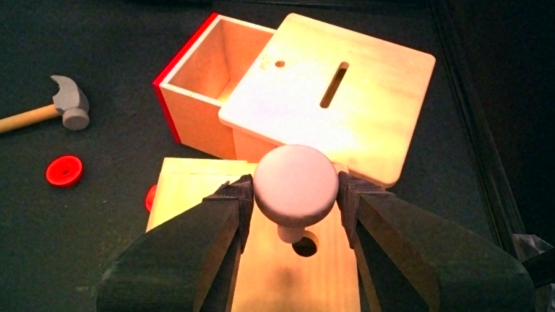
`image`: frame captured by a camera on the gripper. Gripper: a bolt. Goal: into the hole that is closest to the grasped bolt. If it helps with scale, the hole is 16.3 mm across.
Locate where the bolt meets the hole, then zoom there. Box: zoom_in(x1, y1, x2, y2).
zoom_in(230, 150, 360, 280)
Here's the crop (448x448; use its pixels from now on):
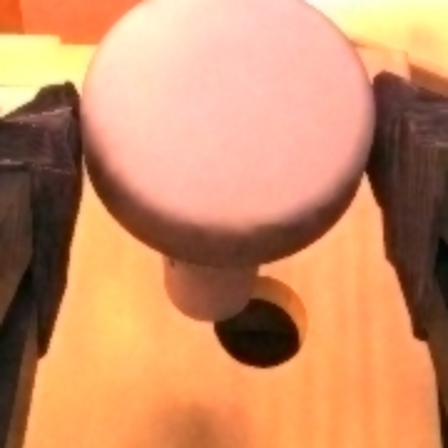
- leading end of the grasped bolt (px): (209, 279)
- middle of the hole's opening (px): (261, 320)
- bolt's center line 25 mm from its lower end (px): (216, 209)
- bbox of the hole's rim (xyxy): [213, 275, 308, 368]
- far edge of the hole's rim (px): (269, 276)
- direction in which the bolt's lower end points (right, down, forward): [-0.01, 0.55, 0.83]
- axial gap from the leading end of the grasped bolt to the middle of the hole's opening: 30.2 mm
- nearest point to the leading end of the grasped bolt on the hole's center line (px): (277, 255)
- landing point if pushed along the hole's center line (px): (200, 342)

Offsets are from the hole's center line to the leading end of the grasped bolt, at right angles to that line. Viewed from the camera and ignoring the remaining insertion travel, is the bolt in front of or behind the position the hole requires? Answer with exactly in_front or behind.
in_front
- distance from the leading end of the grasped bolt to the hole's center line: 11.2 mm
